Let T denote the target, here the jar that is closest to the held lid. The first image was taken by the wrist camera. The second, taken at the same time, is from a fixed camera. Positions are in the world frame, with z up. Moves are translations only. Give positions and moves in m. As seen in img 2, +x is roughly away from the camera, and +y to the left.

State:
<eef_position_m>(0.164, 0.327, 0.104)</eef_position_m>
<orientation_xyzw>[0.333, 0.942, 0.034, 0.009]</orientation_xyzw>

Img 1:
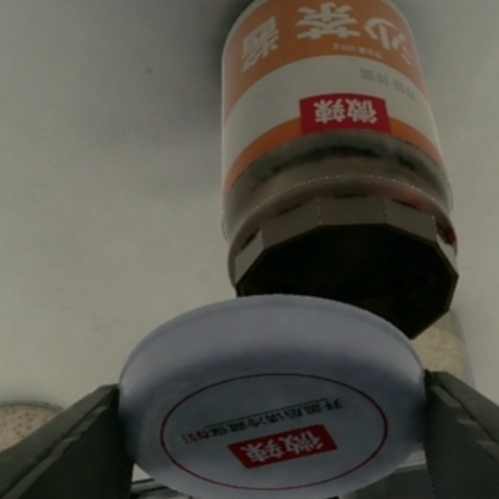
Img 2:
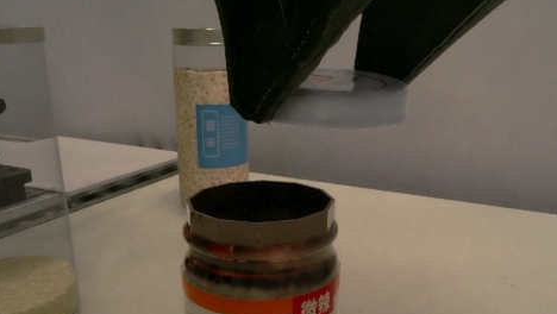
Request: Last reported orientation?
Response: [0.333, 0.942, 0.034, 0.009]
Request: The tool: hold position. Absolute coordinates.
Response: (0.164, 0.327, 0.104)
